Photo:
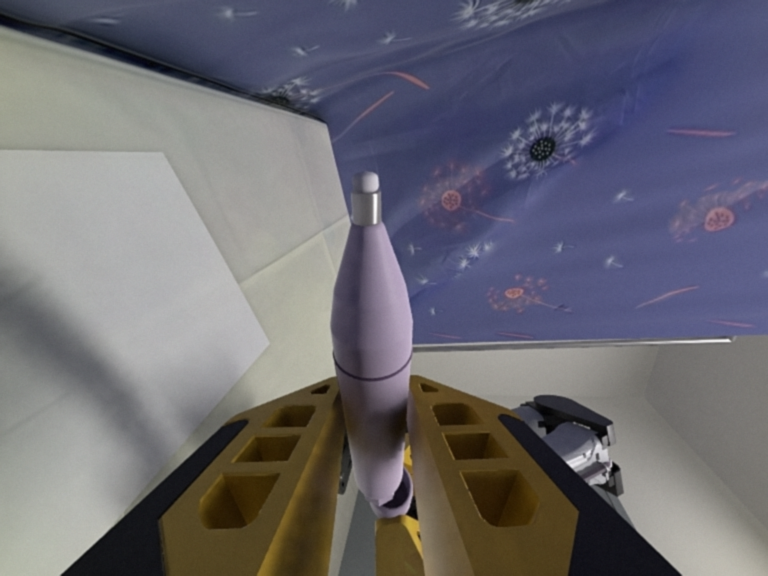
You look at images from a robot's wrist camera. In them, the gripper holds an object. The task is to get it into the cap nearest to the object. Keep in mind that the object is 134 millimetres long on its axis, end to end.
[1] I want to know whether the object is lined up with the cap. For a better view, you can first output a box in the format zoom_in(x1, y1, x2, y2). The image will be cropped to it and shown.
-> zoom_in(300, 390, 450, 540)
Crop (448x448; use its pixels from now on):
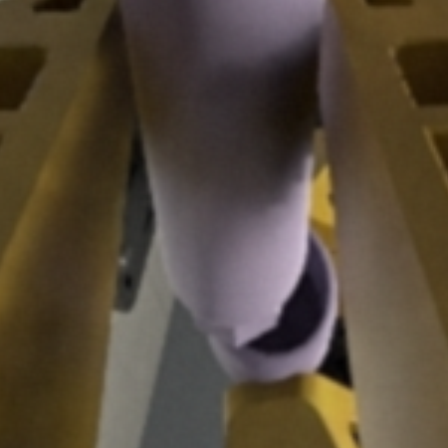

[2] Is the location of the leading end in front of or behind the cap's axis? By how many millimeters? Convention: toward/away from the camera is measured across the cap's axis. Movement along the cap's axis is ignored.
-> In front, 1.7 mm

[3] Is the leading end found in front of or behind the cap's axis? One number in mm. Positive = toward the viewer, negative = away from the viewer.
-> 1.7

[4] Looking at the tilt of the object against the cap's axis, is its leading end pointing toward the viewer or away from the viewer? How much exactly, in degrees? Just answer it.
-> Away, 1 degree

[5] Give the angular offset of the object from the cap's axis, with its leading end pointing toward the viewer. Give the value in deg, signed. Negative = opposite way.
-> -1

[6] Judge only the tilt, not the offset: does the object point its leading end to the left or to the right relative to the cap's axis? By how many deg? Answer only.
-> Right, 3 degrees

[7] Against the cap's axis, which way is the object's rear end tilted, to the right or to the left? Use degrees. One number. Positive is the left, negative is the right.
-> 3

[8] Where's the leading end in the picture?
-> (236, 278)

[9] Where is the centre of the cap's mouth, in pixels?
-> (272, 281)

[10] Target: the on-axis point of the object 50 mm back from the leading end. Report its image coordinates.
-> (228, 105)

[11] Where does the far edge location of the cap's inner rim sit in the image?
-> (278, 217)

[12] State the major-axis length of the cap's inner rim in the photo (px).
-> 138 px

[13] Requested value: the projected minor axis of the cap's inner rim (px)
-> 112 px

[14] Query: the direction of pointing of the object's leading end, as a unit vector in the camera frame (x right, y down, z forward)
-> [0.01, 0.85, 0.53]

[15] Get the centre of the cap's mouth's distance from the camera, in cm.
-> 15.2 cm

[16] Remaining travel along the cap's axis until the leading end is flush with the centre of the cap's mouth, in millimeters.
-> 3.4 mm

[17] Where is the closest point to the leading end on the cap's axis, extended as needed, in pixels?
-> (273, 272)

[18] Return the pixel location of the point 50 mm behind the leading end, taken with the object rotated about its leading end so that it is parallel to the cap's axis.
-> (249, 103)

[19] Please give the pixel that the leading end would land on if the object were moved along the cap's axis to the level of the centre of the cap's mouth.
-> (235, 287)
